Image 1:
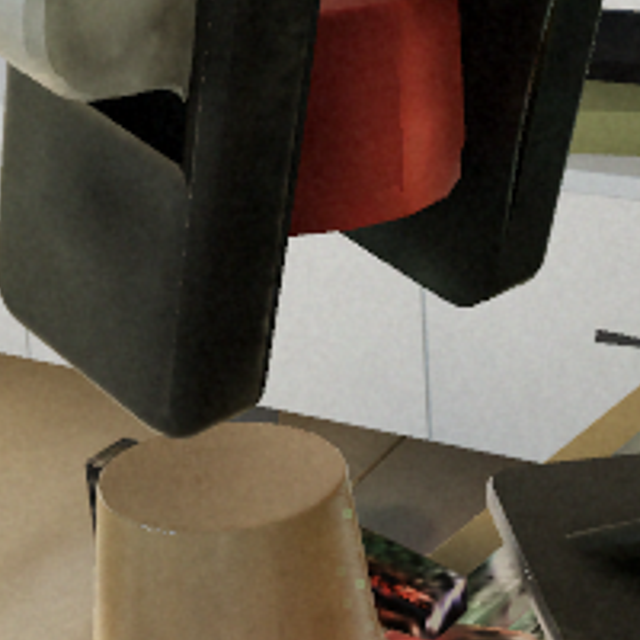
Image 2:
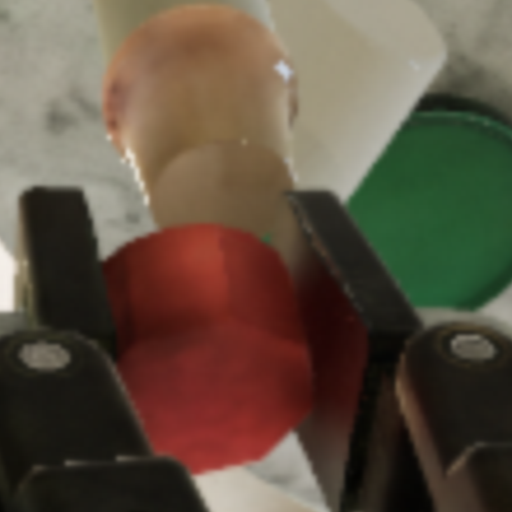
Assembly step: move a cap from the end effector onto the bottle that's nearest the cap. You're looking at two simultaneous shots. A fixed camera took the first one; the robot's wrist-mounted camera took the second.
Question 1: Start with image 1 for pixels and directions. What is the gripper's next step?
Shift the cap 6 mm to the left and 4 mm toward the viewer. Then push it straight on.
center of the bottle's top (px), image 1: (221, 473)
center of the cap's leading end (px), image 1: (288, 180)
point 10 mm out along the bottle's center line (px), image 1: (210, 343)
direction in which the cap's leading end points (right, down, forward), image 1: [0.07, 0.96, 0.28]
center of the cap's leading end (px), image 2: (185, 307)
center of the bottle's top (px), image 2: (223, 197)
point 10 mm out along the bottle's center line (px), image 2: (234, 253)
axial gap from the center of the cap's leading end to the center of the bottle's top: 20 mm
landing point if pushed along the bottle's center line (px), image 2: (165, 188)
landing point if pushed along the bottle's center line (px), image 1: (307, 443)
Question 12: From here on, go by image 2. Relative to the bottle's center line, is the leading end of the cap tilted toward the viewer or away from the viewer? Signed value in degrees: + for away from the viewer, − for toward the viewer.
0
